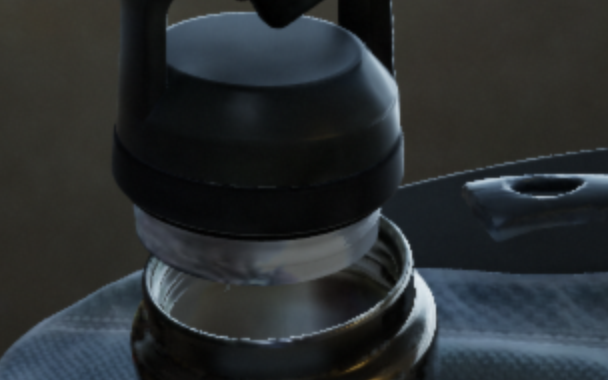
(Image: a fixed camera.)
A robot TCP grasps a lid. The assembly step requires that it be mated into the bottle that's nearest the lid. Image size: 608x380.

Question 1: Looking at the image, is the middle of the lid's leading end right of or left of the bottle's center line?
Left
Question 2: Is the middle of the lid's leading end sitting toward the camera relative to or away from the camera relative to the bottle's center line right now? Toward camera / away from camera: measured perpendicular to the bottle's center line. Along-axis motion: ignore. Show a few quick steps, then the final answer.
Bottom at (256, 222), bottle at (275, 261)
Gap along the axis ≈ 6.0 mm
Pushed straight in, it lands at (258, 240)
Its miss has a component of 22.7 px away from the camera
Scale that way ≈ 1.94 px/mm
Offset = 22.7 / 1.94 = 11.7 mm
=> Away
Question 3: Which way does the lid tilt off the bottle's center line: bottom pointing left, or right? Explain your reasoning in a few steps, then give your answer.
Bottom at (256, 222)
50 mm back along its center line: (257, 55)
If it were straight, that would be at (236, 60)
The difference has a component of 21.9 px right
At about 3.82 px/mm, that's 21.9 / 3.82 = 5.7 mm
Its top leans asin(5.7 / 50) = 7° that way, so its bottom points left
=> Left
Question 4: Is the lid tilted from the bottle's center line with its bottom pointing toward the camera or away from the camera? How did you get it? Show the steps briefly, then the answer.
If it were straight, the lid would be seen about 59° from end-on
It's seen about 61° from end-on
Its top leans 61 - 59 = 2° away from the camera, so its bottom points toward the camera
=> Toward
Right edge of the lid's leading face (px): (378, 220)
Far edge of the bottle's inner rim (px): (266, 197)
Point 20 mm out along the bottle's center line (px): (267, 198)
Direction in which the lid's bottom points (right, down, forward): [0.02, 0.90, 0.43]
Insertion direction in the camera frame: [0.14, 0.88, 0.46]
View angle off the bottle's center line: 57°
